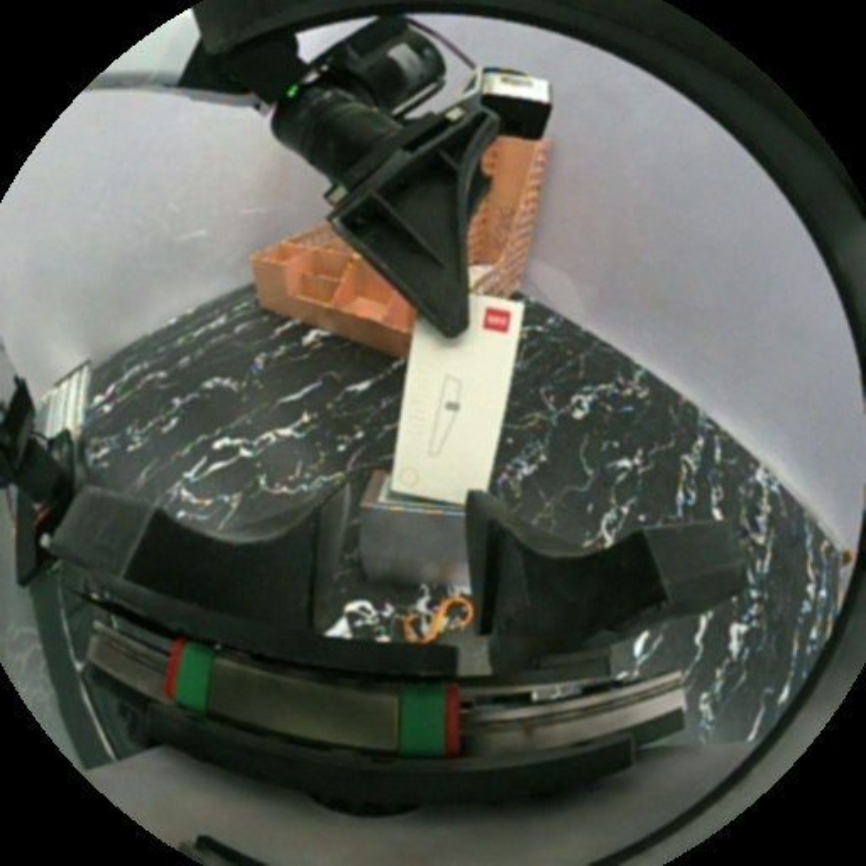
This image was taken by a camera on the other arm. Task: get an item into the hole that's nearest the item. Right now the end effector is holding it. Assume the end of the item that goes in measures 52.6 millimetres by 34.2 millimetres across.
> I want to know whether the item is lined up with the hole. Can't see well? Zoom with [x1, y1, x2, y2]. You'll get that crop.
[290, 260, 600, 570]
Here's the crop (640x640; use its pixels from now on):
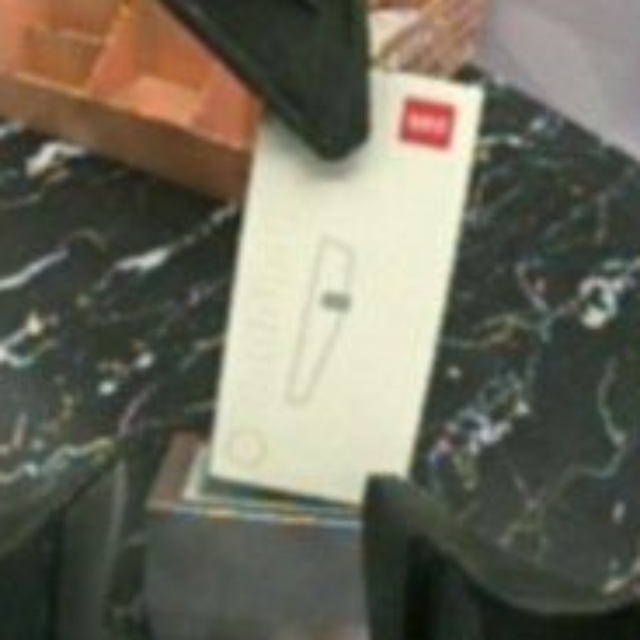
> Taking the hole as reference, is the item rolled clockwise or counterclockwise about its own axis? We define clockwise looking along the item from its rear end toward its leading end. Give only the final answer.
clockwise
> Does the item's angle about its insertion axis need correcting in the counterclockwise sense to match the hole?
Yes.
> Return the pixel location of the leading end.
(308, 470)
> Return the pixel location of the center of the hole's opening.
(294, 478)
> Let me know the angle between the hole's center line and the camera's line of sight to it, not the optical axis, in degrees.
66°
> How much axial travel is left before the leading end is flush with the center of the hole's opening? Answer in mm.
5.7 mm
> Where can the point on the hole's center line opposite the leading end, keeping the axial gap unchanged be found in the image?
(296, 461)
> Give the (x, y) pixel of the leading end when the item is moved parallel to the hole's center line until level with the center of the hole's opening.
(306, 488)
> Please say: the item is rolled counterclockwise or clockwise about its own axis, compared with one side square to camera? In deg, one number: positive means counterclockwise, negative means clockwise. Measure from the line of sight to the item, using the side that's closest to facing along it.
-1
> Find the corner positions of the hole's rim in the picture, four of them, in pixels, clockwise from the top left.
(209, 448), (376, 462), (393, 512), (196, 496)
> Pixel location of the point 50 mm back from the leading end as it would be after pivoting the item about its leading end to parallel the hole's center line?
(328, 300)
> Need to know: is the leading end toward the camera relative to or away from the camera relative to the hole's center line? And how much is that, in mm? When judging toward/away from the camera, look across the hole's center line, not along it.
Hard to tell from this view: probably between 11.0 mm toward and 1.0 mm away. A closer look or another angle would help.
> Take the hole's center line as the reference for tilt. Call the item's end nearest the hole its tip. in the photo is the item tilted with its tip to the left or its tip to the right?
left
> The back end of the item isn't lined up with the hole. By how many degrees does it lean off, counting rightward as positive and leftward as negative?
+3°
